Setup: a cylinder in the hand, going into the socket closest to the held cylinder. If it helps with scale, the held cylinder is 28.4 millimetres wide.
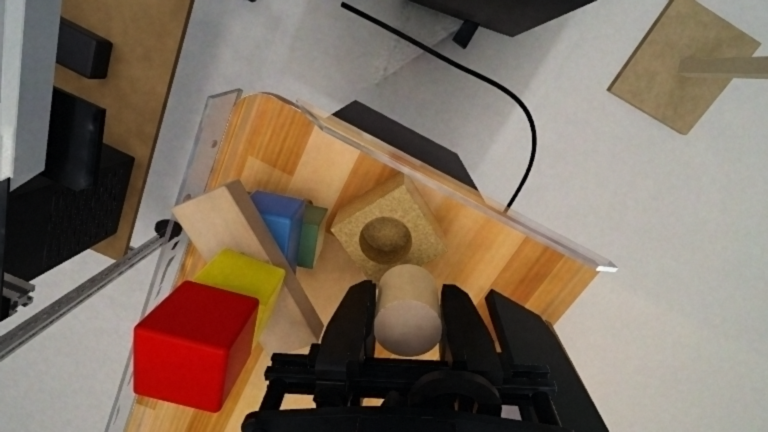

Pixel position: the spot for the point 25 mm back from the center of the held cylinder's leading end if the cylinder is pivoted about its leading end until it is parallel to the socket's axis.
(408, 322)

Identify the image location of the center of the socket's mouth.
(385, 241)

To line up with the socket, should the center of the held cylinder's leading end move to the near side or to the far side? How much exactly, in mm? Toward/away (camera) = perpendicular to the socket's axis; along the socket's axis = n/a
Near side, 10.4 mm

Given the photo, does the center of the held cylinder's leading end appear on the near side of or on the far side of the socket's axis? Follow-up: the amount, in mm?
Far side, 10.4 mm

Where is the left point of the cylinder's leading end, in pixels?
(378, 287)

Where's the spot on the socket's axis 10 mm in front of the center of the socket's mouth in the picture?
(384, 249)

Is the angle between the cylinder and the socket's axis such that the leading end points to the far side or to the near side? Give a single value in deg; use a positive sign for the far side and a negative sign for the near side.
-0.1

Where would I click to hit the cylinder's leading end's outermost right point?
(437, 291)

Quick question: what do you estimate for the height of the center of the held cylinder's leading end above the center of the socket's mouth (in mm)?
31.2 mm

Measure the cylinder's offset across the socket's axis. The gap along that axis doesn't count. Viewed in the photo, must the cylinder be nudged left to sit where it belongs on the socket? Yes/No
Yes

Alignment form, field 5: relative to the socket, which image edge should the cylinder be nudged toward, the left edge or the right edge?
Left edge

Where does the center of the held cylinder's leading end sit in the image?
(407, 289)

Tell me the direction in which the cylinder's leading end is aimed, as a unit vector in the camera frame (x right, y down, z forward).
[0.06, -0.37, 0.93]

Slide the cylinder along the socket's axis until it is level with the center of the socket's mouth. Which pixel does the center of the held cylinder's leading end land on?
(407, 259)

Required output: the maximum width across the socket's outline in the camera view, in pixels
53 px

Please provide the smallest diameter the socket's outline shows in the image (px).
48 px

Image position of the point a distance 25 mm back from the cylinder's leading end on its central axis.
(407, 322)
